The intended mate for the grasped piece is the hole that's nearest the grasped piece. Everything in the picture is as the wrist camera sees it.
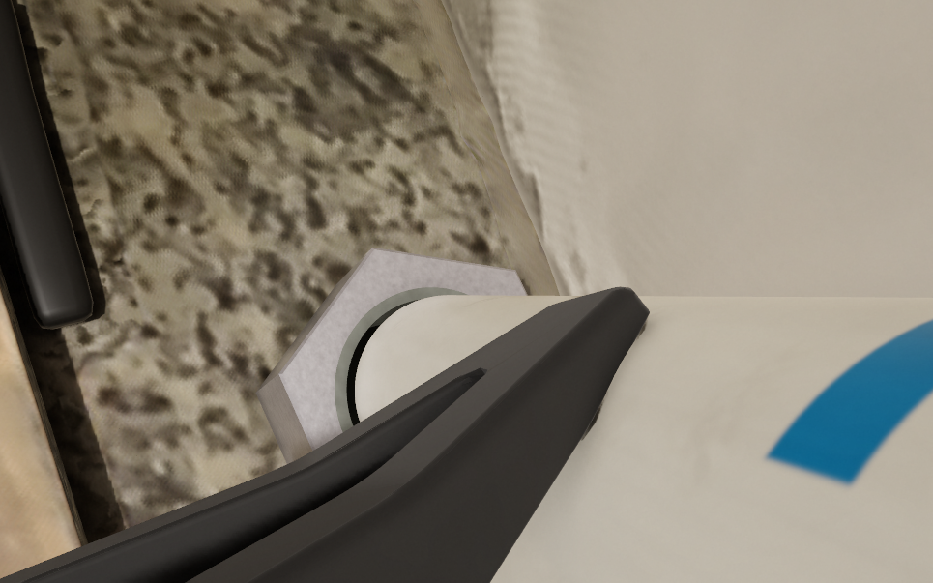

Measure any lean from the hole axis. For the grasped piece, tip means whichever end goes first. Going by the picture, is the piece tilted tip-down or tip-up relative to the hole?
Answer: tip-up

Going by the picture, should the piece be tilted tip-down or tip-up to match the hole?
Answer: tip-down

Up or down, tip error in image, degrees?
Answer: Up 10°

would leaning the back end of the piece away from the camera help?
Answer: yes

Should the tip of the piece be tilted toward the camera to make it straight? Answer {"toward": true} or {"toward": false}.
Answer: {"toward": true}
